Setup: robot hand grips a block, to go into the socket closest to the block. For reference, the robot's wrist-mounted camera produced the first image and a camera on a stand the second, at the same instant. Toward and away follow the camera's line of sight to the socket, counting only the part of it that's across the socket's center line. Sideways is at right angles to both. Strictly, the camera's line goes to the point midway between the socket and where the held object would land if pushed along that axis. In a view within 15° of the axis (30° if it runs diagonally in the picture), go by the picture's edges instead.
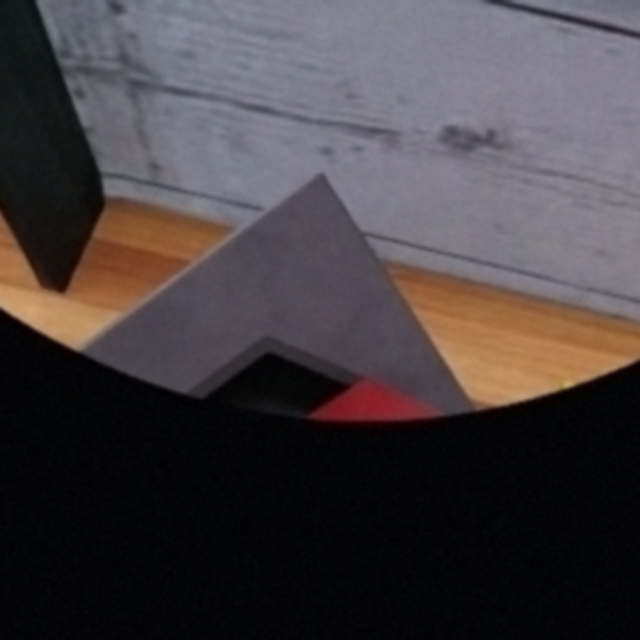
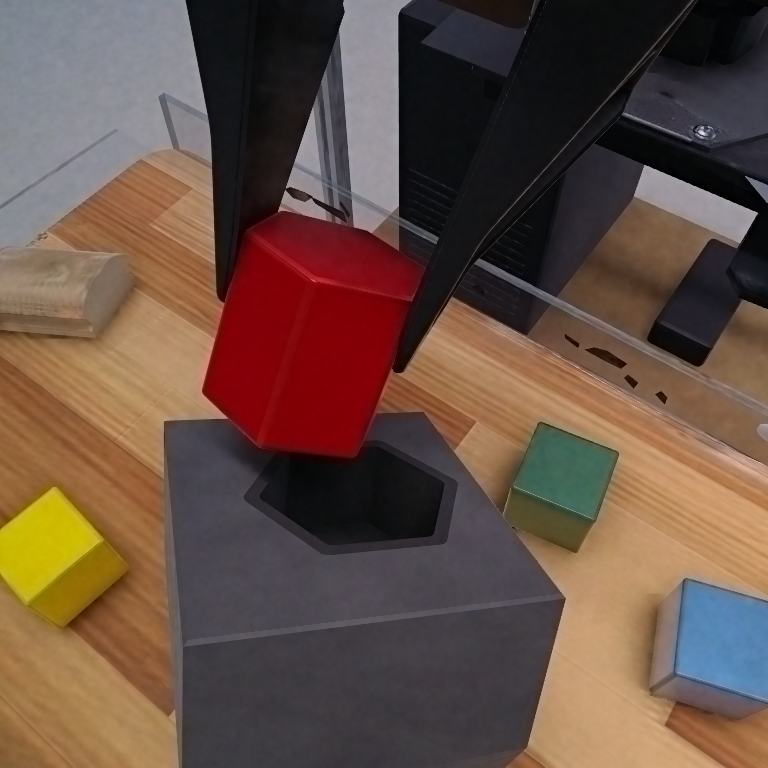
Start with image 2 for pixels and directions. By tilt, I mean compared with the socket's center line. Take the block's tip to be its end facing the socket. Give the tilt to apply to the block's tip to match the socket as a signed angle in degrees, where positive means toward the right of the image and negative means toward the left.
+13°

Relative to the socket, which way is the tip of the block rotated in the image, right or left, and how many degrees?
Left, 13 degrees

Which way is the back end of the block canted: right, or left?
It's canted right.

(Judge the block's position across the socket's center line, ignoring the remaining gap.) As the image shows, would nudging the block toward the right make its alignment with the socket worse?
No

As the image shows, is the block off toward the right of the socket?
No

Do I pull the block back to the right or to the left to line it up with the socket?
right

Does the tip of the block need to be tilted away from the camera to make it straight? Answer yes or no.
no

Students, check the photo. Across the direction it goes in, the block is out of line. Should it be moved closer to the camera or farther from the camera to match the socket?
Closer

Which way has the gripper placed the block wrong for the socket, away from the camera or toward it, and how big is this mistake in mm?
Away from the camera, 7.2 mm.
